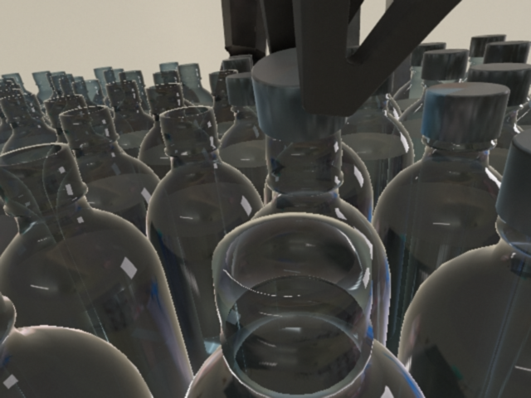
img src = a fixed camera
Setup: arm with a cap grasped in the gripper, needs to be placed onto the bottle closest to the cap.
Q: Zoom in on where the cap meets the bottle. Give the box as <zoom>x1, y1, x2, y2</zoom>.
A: <zoom>220, 50, 350, 180</zoom>
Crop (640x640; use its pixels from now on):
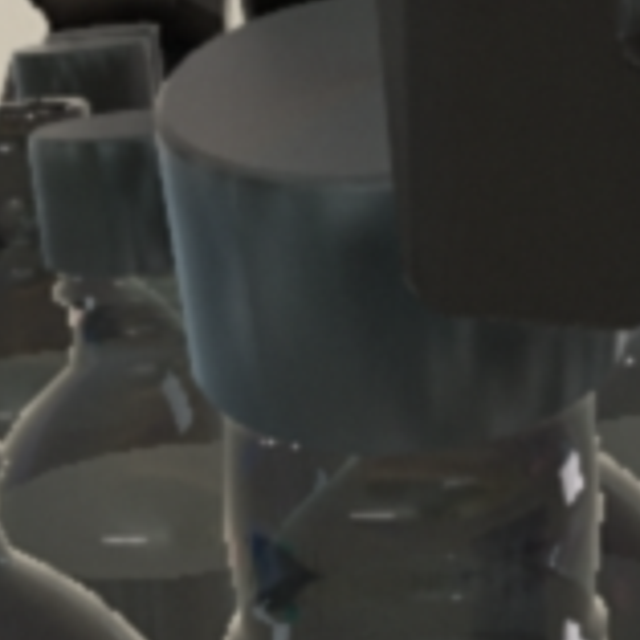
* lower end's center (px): x=405, y=332
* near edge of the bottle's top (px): x=408, y=458
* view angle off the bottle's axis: 74°
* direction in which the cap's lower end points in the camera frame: [0.13, 0.73, 0.67]
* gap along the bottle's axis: 4.6 mm
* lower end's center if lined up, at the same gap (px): x=403, y=331
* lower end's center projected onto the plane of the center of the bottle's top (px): x=408, y=402
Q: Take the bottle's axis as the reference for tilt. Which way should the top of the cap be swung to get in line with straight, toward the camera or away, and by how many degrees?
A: Away from the camera, 16°
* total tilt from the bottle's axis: 16°
